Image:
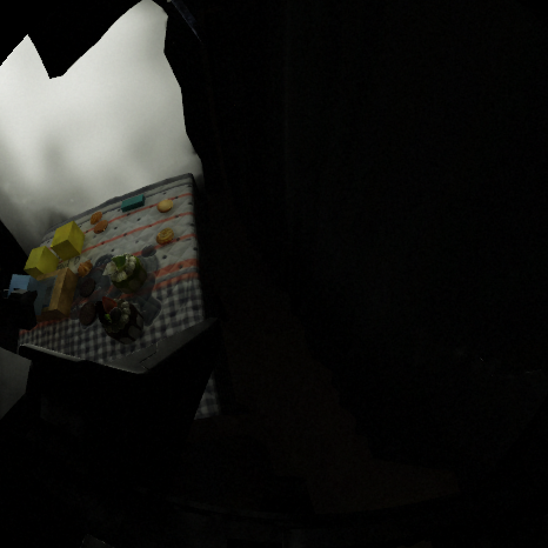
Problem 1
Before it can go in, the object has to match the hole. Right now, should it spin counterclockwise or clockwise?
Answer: counterclockwise
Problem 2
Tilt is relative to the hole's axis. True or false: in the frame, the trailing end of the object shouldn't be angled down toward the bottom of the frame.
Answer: True
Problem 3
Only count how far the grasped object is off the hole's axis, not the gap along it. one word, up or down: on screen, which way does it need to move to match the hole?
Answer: up
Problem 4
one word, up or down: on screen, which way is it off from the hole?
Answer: down
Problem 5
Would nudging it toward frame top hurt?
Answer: No
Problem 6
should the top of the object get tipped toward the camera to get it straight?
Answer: no
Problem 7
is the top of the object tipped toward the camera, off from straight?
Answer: yes
